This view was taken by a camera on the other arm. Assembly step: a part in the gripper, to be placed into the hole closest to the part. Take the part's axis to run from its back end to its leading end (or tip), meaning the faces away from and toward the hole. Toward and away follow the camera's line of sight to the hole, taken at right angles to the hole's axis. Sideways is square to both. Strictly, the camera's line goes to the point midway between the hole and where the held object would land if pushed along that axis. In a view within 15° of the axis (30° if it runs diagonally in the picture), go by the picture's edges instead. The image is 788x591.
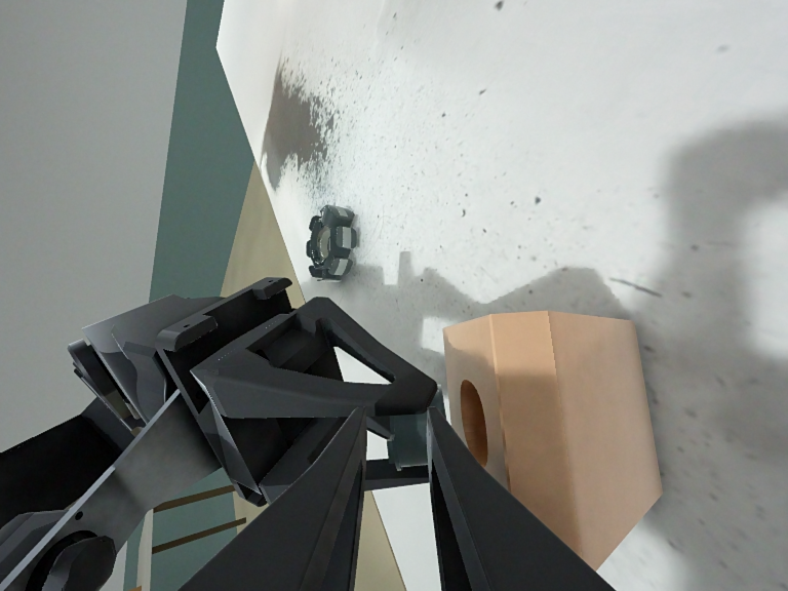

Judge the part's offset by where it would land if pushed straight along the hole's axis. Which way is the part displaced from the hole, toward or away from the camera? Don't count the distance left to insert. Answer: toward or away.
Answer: away

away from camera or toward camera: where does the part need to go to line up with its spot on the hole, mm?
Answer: toward camera, 8 mm

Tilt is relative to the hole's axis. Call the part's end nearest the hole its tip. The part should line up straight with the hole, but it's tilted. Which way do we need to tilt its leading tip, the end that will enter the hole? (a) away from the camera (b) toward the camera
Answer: a

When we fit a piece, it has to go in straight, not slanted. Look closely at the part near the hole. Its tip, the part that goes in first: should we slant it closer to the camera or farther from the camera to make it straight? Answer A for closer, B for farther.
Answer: B

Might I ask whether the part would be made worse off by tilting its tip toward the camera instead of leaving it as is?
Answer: Yes
